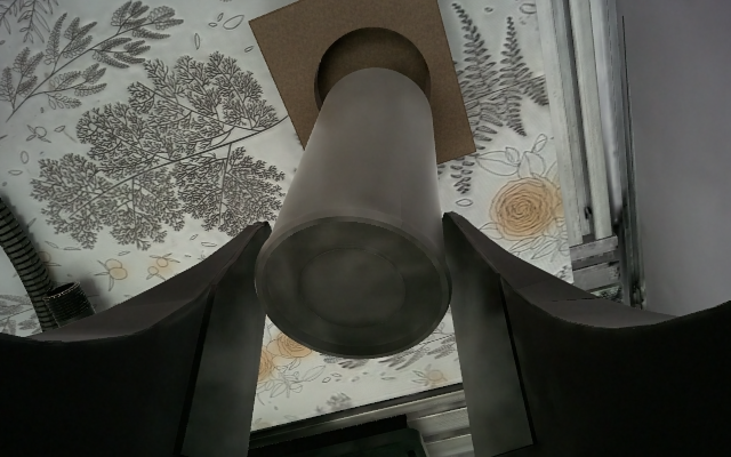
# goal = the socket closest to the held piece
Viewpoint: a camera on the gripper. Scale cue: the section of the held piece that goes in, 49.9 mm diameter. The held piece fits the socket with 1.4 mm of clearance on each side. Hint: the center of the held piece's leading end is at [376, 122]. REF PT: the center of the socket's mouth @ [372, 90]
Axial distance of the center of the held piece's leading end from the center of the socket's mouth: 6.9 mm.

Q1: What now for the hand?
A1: Tilt the held piece's tail end 5 deg right and 8 deg toward the top of the picture, pivoting on its leading end. Shift the held piece 1.6 mm left and 12.8 mm toward the top of the picture. Then guide it straight in.
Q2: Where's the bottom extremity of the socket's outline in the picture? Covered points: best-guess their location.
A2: [372, 146]
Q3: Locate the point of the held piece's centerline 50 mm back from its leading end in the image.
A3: [368, 176]
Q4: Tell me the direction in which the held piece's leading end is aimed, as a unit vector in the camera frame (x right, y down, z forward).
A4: [0.08, -0.58, 0.81]
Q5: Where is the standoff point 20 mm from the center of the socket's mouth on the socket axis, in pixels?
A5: [373, 100]
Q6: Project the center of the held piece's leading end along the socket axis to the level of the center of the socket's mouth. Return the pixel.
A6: [375, 118]
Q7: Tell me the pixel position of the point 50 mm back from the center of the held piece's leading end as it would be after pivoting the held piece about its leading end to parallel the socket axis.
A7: [380, 159]
